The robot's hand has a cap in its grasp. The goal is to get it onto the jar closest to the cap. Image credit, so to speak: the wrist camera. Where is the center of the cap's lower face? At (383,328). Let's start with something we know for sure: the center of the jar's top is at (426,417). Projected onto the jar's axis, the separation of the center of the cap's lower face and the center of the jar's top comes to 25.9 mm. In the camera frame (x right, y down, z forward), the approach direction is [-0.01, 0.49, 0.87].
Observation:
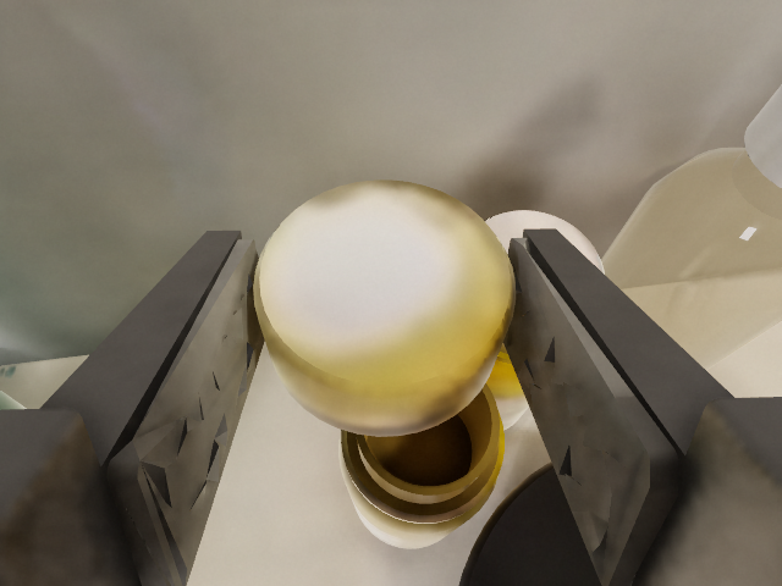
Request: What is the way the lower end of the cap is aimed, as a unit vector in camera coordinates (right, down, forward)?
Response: [-0.03, 0.55, 0.84]
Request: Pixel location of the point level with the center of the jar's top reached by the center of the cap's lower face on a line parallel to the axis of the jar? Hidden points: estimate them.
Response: (383,388)
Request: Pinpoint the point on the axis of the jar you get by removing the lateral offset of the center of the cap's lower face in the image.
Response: (440,365)
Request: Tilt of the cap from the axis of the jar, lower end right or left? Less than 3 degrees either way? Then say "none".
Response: none
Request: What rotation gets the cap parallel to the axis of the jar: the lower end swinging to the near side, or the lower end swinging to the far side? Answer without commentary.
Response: far side
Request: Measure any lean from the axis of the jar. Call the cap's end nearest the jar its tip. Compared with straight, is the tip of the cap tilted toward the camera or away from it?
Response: The tip is tilted 4° toward the camera.
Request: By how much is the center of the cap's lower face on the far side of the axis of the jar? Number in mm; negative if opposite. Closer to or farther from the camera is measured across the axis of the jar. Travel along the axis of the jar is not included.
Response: 4
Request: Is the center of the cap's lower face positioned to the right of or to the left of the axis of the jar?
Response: left
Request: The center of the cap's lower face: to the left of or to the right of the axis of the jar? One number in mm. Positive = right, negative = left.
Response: -8
